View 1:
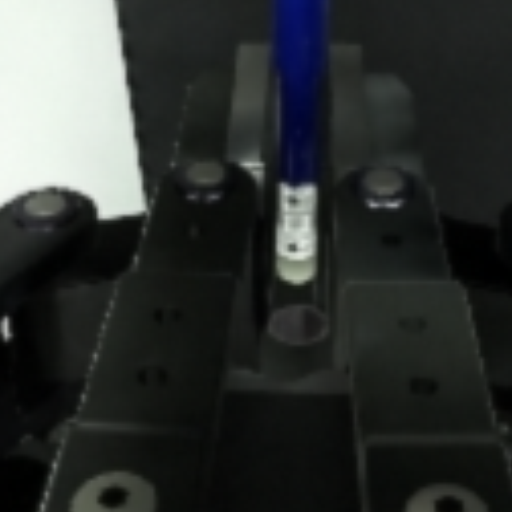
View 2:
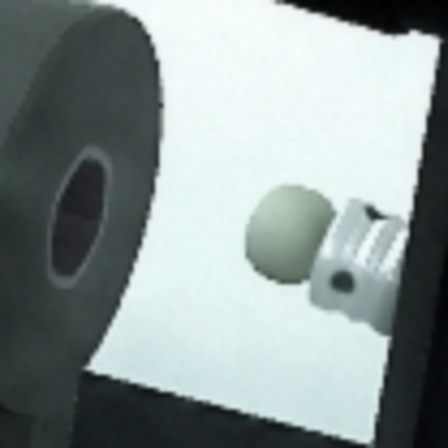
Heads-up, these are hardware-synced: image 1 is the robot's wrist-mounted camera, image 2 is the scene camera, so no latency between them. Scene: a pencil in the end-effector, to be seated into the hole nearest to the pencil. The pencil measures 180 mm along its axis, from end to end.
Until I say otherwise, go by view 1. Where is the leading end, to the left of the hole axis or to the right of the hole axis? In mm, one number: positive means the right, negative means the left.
-0.3
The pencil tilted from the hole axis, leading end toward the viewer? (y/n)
yes
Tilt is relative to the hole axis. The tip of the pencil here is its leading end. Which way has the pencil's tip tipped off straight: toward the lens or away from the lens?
Toward the lens, by 7°.
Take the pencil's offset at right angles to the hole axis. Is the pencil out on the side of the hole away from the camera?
No
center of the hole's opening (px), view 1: (298, 324)
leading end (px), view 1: (296, 279)
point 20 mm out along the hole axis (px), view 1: (297, 220)
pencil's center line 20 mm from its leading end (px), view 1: (298, 159)
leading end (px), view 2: (249, 218)
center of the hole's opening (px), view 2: (79, 218)
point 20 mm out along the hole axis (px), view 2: (371, 299)
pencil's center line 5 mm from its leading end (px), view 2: (323, 247)
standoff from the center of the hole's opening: 11.6 mm
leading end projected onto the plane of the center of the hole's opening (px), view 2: (80, 172)
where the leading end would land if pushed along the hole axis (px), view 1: (297, 338)
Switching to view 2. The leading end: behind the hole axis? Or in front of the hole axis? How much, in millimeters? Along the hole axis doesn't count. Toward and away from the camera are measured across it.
1.7 mm in front
